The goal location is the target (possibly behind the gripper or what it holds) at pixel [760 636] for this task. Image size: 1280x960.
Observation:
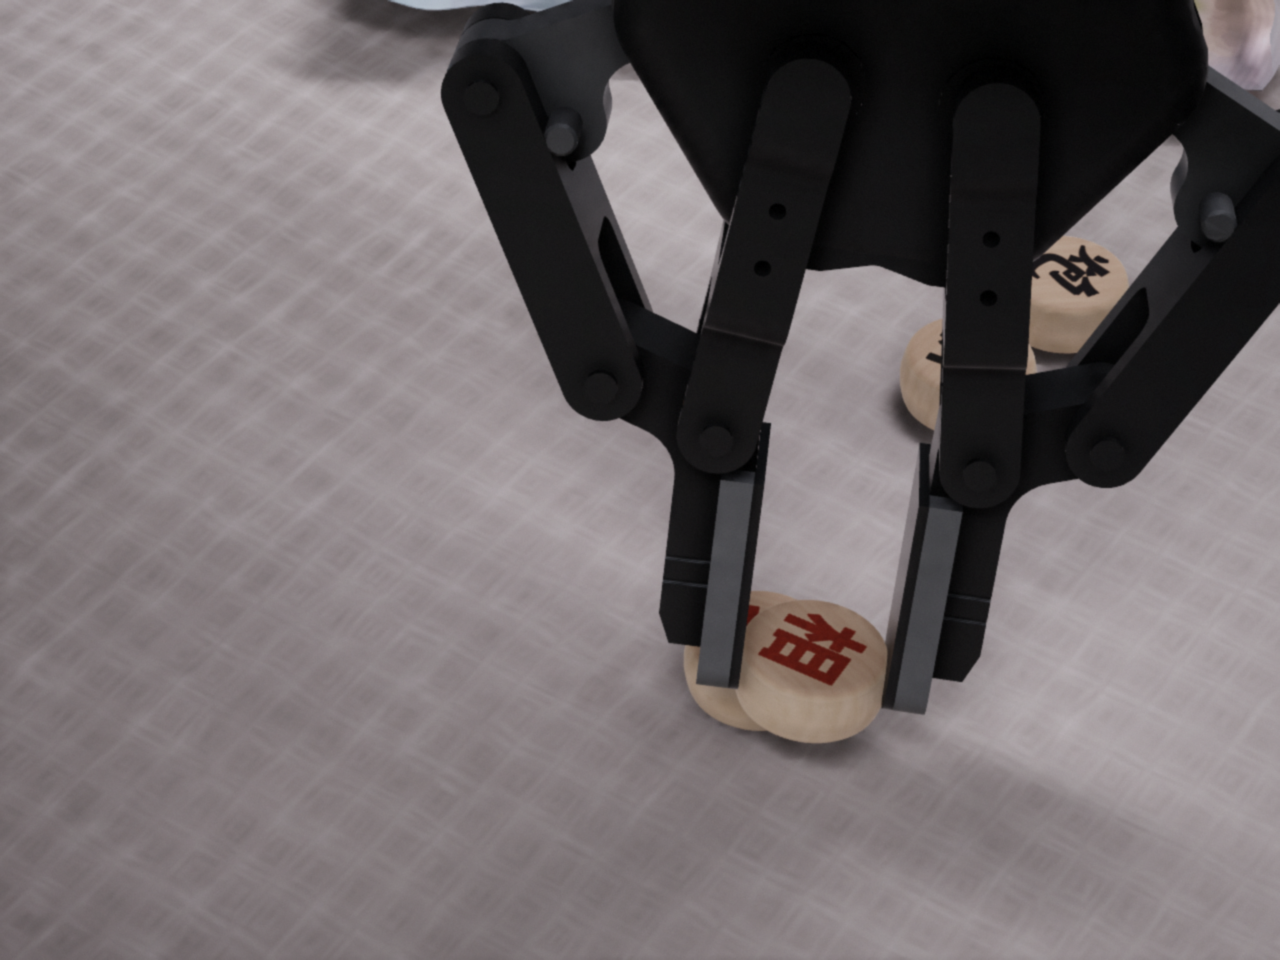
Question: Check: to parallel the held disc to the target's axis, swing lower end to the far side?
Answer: Yes

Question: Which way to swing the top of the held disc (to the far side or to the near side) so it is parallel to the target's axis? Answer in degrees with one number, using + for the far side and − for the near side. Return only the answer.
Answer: -3

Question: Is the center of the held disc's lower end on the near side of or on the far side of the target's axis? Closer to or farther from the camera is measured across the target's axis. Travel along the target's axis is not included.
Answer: Near side

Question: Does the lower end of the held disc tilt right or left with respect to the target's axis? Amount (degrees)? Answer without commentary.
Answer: Left, 3°

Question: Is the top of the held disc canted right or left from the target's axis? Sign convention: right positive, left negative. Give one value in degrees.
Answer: 3

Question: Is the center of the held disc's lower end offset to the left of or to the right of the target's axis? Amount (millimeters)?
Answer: Right, 8.2 mm

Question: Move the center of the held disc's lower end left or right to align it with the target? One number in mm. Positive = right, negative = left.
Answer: -8.2
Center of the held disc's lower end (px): (807, 695)
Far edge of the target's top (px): (765, 587)
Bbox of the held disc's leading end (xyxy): [734, 645, 880, 747]
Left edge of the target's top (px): (689, 630)
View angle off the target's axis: 45°
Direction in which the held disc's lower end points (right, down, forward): [-0.08, 0.77, 0.64]
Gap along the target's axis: 2.7 mm
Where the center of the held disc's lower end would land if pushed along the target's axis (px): (806, 707)
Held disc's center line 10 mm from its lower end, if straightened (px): (811, 651)
